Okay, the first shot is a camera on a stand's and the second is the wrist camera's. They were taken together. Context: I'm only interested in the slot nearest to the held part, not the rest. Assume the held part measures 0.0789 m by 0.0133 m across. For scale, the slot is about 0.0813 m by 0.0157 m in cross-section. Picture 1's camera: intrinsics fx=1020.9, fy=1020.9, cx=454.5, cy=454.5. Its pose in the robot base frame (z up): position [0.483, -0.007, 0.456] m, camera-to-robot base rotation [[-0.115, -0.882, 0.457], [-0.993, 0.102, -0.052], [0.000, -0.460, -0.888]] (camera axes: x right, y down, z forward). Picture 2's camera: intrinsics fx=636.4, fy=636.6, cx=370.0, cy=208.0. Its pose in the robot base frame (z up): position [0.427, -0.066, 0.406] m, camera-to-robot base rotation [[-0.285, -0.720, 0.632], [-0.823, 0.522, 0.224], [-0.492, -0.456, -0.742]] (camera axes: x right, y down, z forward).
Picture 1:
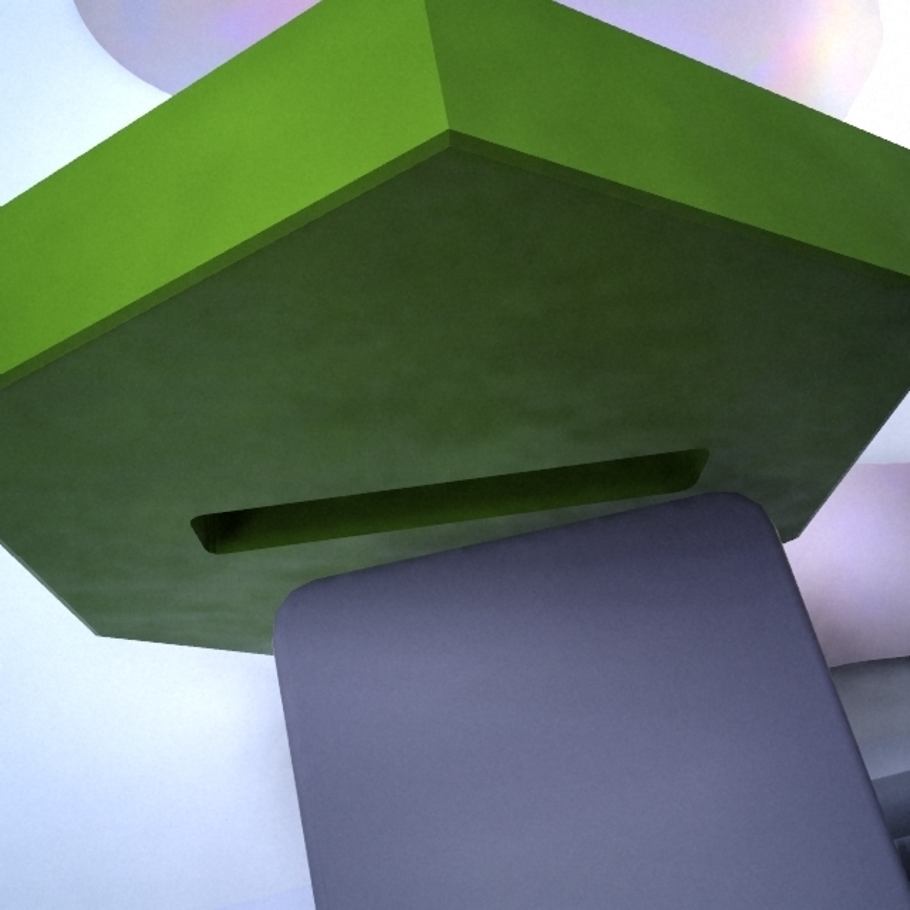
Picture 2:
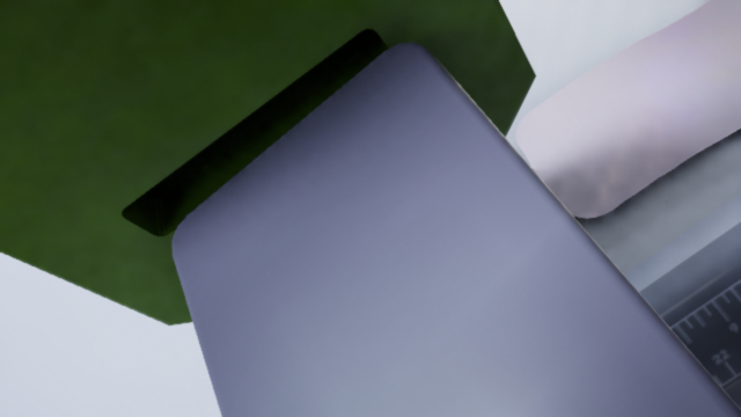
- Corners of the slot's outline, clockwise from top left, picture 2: (116, 214), (370, 24), (401, 66), (161, 239)
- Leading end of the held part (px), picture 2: (294, 145)
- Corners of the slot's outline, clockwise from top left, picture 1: (185, 517), (713, 446), (693, 489), (208, 556)
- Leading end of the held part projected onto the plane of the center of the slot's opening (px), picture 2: (288, 126)
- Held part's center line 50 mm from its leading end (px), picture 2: (379, 302)
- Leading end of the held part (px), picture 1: (514, 543)
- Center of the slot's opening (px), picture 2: (257, 141)
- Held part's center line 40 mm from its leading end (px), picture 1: (583, 802)
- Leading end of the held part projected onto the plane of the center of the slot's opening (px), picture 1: (506, 501)
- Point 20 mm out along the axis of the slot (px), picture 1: (473, 622)
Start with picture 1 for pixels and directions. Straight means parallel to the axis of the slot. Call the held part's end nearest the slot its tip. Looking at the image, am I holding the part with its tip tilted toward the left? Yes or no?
Yes
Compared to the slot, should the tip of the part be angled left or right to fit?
Right.
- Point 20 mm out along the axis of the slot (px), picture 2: (273, 195)
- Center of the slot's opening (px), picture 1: (454, 502)
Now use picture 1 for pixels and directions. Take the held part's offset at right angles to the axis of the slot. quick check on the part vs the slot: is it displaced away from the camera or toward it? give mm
away from the camera, 2.9 mm
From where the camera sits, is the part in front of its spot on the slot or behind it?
behind
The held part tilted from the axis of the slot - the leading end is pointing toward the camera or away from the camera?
Toward
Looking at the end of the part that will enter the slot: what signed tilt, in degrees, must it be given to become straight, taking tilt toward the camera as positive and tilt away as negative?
-5°
